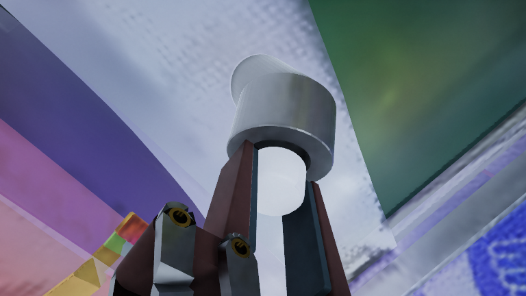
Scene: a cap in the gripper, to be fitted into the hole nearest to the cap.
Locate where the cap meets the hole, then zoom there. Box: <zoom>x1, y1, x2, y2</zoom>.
<zoom>190, 130, 320, 260</zoom>
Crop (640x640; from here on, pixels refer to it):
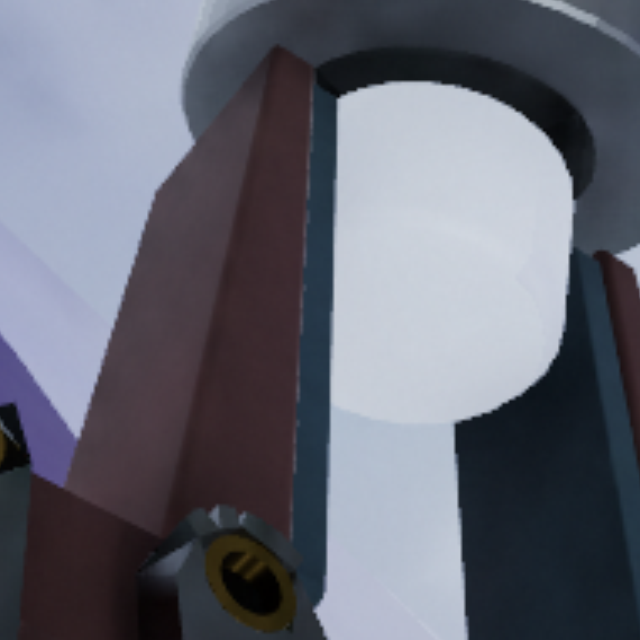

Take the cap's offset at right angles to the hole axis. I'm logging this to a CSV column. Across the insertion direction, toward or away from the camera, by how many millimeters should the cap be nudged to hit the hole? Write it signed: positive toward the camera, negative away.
3.0

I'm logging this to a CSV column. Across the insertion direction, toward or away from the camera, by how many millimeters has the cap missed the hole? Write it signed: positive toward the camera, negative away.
-3.0

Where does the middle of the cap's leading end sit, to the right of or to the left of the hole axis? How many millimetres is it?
left, 0.4 mm

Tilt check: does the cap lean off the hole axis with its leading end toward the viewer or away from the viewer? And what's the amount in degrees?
away, 15°
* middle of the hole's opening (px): (438, 144)
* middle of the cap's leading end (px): (426, 194)
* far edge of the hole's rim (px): (424, 226)
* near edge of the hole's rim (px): (453, 49)
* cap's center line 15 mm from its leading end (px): (408, 310)
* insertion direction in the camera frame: [0.16, -0.81, 0.56]
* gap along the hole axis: 3.8 mm
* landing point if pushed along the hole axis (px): (431, 160)
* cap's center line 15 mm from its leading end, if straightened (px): (403, 334)
